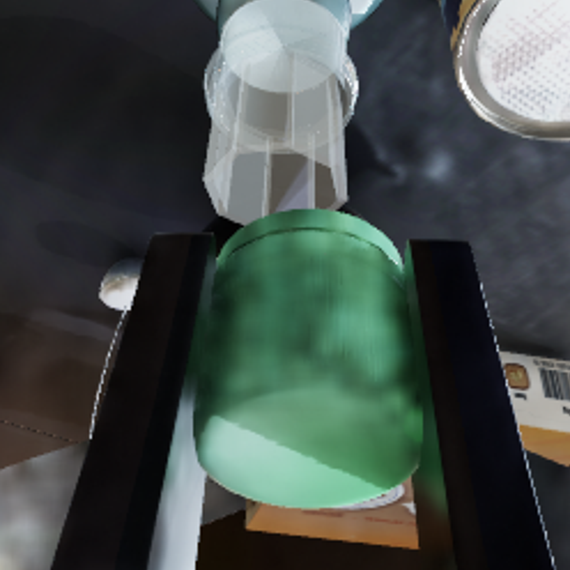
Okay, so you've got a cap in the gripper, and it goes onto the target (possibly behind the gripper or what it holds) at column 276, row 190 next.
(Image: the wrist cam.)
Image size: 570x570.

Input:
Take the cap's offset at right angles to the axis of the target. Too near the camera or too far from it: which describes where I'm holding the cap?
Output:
Too far from it.
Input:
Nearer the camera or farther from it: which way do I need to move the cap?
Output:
Nearer the camera.
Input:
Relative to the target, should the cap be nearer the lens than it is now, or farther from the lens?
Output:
Nearer
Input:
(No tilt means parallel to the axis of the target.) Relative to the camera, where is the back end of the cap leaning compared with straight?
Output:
Toward the camera
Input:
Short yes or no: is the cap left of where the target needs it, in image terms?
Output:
No
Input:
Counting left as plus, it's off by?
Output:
-4.7 mm
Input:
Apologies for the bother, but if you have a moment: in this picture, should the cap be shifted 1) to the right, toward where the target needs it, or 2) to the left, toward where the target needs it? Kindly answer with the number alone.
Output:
2
